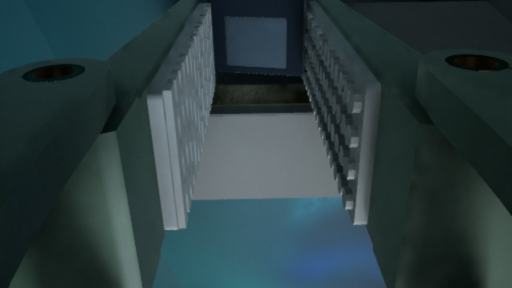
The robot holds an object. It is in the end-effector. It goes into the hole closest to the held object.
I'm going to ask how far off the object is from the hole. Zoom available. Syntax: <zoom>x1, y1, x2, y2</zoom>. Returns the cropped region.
<zoom>160, 0, 360, 200</zoom>
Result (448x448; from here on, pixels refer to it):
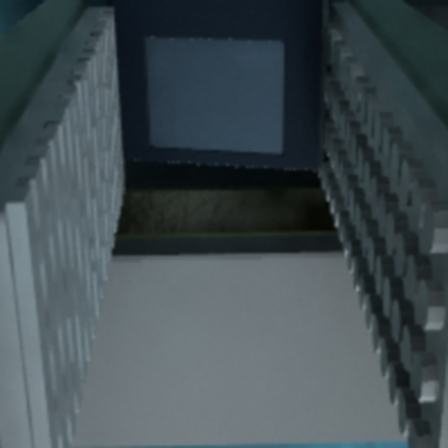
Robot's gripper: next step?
Tilt the object's rear end 11 deg nearer to the camera, pivoting on its leading end. Turn it 15 deg anticlockwise, as seen from its rear end. Then slide it straight in.
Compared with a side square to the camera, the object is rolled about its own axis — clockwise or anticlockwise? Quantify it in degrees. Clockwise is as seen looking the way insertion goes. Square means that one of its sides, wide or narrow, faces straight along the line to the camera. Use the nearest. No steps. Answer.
14 deg clockwise
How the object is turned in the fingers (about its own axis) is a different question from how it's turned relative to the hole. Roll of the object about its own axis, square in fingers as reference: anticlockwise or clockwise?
clockwise
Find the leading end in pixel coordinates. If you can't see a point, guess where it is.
[219, 159]
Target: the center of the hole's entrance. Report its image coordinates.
[225, 211]
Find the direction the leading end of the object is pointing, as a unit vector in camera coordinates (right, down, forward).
[0.02, 0.90, 0.44]
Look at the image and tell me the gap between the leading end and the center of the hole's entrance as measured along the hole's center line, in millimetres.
7
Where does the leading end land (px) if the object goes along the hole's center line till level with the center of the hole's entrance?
[220, 212]
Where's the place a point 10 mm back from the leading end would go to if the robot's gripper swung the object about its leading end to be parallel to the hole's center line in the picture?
[219, 81]
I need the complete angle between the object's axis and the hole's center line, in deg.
11
